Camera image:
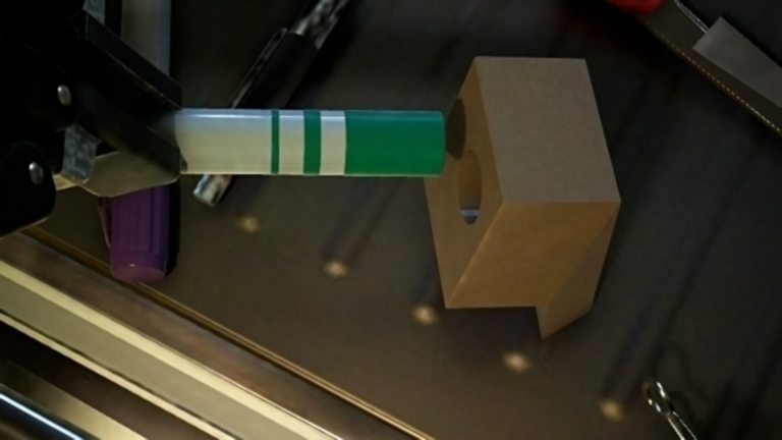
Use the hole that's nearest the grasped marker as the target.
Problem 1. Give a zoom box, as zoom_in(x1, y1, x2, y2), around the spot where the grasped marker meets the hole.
zoom_in(170, 0, 580, 410)
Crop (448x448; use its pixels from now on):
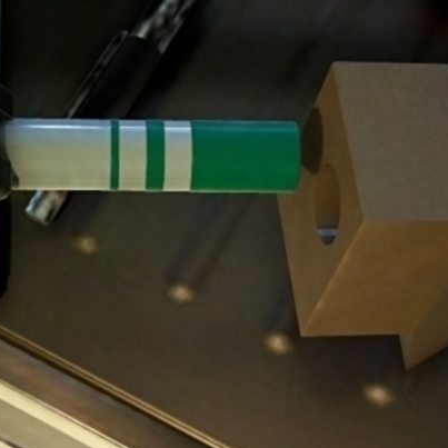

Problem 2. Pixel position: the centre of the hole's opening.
(327,204)

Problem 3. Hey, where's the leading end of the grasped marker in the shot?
(295,157)

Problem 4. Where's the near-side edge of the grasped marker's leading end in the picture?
(301,156)

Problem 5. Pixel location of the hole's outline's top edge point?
(327,162)

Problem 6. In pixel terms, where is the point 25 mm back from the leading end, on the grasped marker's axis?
(173,155)

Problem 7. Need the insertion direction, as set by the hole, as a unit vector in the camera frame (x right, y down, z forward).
[0.97, -0.01, 0.25]

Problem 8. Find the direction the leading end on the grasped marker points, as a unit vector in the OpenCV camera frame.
[0.99, 0.01, 0.11]

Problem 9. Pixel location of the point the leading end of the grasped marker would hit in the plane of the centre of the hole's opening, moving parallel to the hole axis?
(331,157)

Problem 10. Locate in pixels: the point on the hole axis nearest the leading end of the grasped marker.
(291,204)

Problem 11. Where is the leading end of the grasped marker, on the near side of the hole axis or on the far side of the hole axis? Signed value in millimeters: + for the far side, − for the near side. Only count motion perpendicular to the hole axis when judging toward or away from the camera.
-2.7

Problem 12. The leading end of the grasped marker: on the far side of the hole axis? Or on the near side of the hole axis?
Near side

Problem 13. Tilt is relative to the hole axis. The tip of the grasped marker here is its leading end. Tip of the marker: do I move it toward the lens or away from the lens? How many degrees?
Away from the lens, 8°

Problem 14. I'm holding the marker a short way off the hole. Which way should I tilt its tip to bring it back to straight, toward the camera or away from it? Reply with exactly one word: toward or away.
away

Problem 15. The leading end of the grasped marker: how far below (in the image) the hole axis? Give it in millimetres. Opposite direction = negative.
-9.7

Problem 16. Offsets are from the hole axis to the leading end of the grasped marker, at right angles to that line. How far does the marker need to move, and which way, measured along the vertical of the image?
9.7 mm toward the bottom

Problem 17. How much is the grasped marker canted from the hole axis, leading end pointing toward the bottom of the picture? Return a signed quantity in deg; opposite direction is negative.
0
